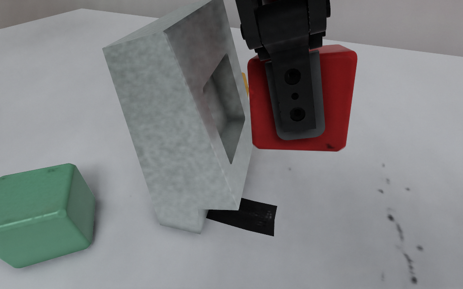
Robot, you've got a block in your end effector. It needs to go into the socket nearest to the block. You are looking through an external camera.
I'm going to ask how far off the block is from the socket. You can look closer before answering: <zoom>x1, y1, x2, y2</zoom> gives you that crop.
<zoom>120, 10, 380, 270</zoom>
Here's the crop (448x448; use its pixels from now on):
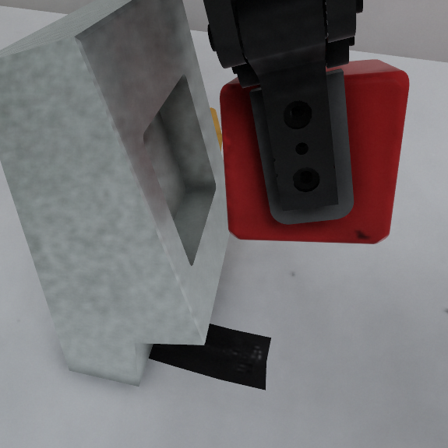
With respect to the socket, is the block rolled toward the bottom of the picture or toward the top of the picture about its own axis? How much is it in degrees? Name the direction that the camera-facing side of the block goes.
up, 13.7°
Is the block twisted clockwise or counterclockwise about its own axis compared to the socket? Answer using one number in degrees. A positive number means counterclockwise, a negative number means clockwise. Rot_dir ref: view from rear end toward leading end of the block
-13.7
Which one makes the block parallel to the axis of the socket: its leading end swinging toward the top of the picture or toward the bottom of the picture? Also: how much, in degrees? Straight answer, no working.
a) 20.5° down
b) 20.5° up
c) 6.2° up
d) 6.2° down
d
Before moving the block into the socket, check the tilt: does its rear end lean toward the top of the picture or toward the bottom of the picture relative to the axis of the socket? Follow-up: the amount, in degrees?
down, 6.2°
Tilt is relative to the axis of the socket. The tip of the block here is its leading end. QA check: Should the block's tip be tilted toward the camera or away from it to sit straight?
The tip should be tilted 2.3° away from the camera.
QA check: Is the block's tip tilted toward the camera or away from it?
The tip is tilted 2.3° toward the camera.
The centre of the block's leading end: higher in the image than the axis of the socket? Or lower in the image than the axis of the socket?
higher
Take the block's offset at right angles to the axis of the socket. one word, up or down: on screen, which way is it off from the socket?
up
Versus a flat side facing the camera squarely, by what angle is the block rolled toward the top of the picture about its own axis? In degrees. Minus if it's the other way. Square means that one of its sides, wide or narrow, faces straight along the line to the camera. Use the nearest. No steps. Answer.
-14.7
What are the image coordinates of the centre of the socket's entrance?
(188, 167)
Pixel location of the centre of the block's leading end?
(236, 149)
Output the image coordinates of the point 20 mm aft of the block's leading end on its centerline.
(295, 147)
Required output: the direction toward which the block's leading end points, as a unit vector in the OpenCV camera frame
[-0.96, -0.03, 0.28]
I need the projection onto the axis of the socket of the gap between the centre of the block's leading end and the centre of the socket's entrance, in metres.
0.019 m
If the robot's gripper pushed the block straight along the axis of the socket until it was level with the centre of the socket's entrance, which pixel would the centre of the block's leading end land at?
(186, 156)
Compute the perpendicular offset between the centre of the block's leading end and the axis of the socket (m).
0.004 m
